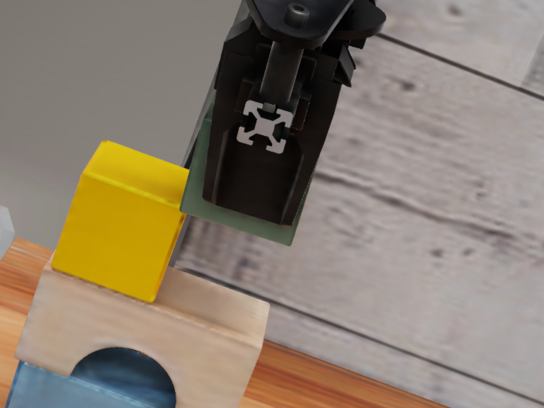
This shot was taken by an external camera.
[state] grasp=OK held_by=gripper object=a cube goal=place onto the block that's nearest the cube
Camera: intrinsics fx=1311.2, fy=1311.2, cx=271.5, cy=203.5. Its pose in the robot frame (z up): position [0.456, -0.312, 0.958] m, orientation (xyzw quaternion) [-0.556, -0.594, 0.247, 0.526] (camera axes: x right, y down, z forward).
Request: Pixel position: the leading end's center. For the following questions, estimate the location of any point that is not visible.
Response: (245, 202)

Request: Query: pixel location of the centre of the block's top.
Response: (213, 303)

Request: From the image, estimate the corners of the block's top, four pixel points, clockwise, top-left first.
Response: (167, 263), (271, 303), (263, 347), (150, 304)

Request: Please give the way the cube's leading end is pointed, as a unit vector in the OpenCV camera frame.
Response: [-0.25, 0.81, 0.53]

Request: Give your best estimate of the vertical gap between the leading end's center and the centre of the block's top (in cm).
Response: 3.14

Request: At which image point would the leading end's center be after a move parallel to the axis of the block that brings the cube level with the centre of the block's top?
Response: (205, 304)

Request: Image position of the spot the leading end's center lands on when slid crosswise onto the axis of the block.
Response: (253, 202)

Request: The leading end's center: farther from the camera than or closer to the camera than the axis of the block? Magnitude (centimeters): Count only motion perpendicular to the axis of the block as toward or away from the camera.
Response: 0.25 cm closer

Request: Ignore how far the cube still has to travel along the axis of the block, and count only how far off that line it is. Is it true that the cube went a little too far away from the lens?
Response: No

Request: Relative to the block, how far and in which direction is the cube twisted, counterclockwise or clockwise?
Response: It's twisted 2° clockwise.

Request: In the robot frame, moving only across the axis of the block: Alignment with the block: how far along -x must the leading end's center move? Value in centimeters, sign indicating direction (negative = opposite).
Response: +0.18

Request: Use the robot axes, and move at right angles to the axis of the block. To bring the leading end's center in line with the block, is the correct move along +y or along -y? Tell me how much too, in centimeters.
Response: 0.26 cm +y

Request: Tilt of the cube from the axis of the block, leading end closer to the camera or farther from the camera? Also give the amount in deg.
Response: 13° farther

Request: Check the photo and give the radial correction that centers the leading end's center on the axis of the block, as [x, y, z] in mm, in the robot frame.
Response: [-1.8, 2.6, 0.0]

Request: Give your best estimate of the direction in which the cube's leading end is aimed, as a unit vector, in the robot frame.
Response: [-0.19, 0.14, -0.97]

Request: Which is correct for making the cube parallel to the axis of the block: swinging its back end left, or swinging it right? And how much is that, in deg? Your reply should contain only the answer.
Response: 4° right
